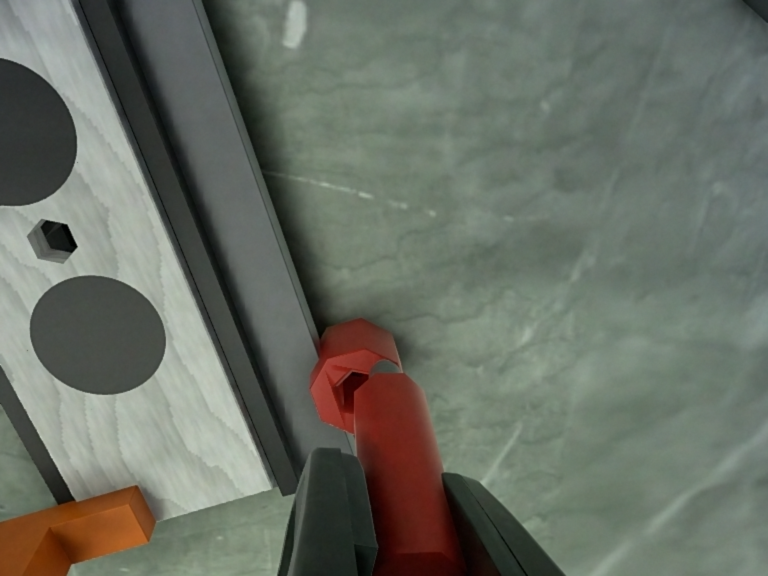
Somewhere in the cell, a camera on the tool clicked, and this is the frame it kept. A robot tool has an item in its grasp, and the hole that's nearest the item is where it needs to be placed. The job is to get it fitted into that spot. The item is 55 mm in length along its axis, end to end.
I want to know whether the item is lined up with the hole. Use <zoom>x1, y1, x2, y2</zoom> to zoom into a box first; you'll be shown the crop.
<zoom>270, 250, 480, 460</zoom>
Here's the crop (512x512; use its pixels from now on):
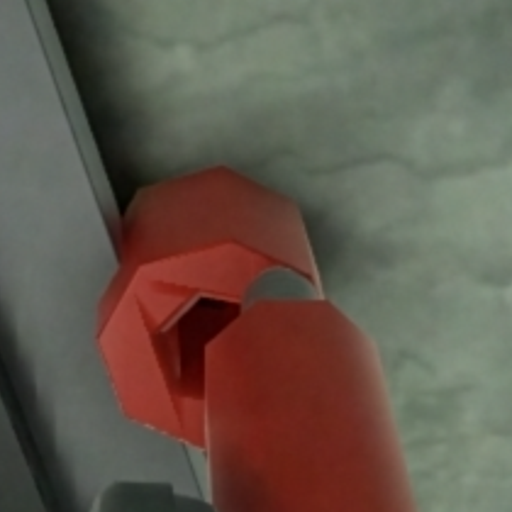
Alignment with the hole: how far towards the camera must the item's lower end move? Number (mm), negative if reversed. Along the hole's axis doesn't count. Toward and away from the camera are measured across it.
-5.8
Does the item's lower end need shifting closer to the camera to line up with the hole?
No
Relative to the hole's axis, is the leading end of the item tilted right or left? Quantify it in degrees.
Right, 1 deg
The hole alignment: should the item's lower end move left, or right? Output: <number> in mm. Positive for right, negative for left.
-5.3
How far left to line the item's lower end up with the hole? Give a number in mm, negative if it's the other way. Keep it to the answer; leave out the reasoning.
5.3
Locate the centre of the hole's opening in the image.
[217, 348]
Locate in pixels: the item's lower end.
[277, 287]
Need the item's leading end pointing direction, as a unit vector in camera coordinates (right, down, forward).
[-0.07, -0.36, 0.93]
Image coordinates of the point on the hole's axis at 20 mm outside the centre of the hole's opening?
[231, 492]
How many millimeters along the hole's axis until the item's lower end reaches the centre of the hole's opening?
2.0 mm
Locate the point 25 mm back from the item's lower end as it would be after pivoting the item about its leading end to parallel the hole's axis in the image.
[309, 467]
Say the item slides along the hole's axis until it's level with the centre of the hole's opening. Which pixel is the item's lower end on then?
[275, 275]
